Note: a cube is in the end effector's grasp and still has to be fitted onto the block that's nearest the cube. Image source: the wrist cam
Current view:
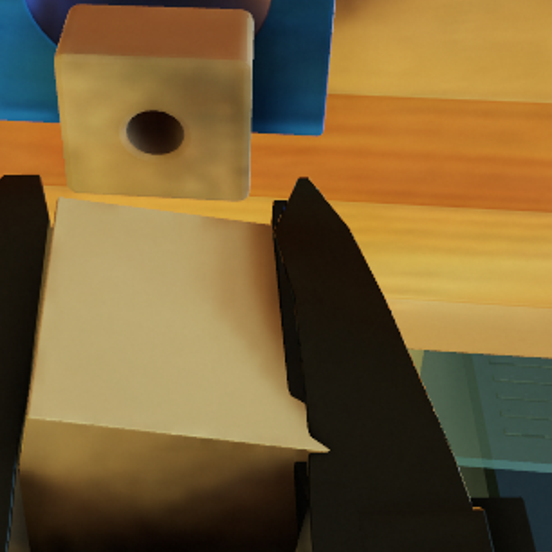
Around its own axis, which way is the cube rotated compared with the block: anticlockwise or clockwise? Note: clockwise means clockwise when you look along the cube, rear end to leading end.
Clockwise
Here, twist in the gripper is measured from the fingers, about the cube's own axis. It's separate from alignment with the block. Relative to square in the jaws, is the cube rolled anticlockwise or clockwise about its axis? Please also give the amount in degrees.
11.0 degrees clockwise
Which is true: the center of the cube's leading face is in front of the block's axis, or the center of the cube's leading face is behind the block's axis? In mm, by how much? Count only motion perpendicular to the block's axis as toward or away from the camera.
2 mm in front
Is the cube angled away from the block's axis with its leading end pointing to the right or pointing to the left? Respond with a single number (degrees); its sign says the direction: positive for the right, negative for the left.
-5.1
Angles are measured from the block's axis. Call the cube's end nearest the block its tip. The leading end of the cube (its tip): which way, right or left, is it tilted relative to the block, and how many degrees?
Left, 5.1°
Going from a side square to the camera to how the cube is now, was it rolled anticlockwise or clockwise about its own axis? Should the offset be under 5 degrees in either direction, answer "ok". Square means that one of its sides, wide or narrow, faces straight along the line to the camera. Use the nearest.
Clockwise
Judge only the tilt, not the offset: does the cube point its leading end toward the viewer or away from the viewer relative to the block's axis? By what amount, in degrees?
2.8 degrees away
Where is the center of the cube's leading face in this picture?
[159, 294]
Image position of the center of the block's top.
[153, 133]
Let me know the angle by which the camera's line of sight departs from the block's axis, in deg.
42.9
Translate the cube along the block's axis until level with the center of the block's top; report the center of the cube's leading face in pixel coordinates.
[180, 126]
